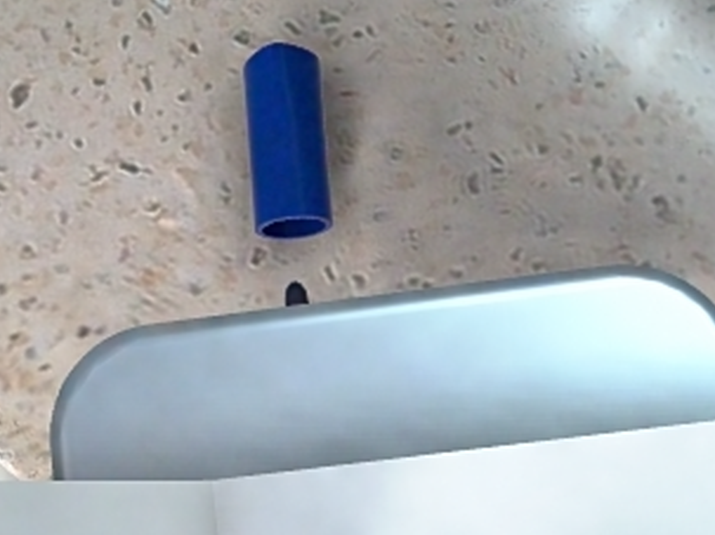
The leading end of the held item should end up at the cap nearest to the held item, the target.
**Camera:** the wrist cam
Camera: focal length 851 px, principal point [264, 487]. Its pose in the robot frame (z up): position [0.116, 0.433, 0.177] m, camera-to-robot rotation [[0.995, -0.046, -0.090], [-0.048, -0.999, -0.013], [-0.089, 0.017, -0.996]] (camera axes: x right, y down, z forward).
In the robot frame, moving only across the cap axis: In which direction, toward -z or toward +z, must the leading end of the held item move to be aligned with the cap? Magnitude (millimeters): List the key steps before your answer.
Move to the right ≈ 0.6 mm, along [1.00, 0.03, -0.03]
Move further from the camera ≈ 8.2 mm, along [-0.03, -0.01, -1.00]
z: 0.6 × -0.03 + 8.2 × -1.0 = -8.2 mm
Answer: 8.2 mm -z
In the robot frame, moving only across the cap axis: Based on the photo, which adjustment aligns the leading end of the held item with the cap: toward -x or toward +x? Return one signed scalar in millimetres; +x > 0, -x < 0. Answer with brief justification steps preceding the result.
Move to the right ≈ 0.6 mm, along [1.00, 0.03, -0.03]
Move further from the camera ≈ 8.2 mm, along [-0.03, -0.01, -1.00]
x: 0.6 × 1.0 + 8.2 × -0.03 = 0.4 mm
Answer: 0.4
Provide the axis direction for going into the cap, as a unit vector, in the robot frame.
[-0.03, 1.00, -0.01]
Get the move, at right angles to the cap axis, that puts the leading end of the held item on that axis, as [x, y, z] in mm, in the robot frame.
[0.4, 0.0, -8.2]
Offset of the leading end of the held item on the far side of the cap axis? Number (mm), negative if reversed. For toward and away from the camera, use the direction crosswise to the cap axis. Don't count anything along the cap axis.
-8.2
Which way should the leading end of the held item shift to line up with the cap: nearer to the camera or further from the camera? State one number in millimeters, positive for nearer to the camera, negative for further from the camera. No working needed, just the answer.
-8.2
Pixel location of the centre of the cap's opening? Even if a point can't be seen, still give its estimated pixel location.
[293, 228]
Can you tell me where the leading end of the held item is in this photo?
[294, 281]
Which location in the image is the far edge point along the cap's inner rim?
[294, 237]
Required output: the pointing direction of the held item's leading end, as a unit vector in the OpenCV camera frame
[-0.09, -0.99, 0.04]
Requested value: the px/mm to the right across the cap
5.1
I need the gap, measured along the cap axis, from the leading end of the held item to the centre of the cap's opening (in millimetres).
12.3
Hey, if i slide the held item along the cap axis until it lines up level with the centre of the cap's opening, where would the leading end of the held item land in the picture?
[289, 215]
